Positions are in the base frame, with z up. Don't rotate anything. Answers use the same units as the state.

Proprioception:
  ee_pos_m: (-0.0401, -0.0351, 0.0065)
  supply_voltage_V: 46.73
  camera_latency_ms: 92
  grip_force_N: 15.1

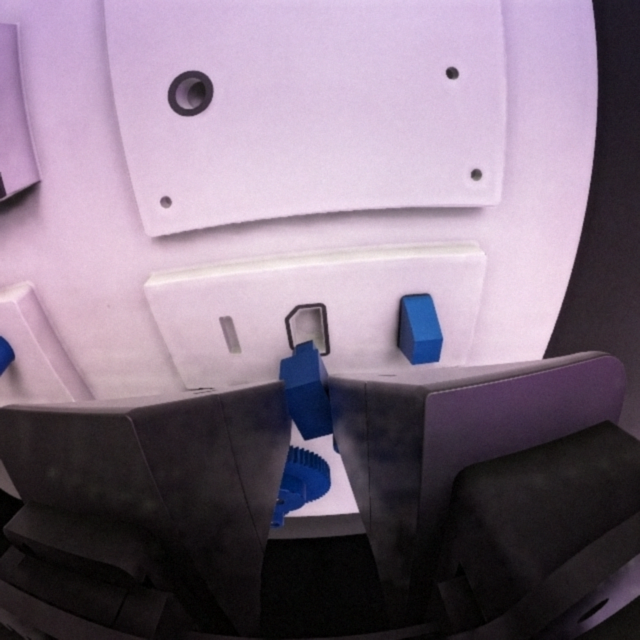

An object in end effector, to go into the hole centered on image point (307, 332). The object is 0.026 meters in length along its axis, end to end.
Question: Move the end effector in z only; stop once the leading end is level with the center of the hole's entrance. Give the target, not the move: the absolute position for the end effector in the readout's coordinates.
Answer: (-0.0401, -0.0351, 0.0022)
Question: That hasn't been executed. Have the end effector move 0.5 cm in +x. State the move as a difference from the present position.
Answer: (0.0050, 0.0000, 0.0000)
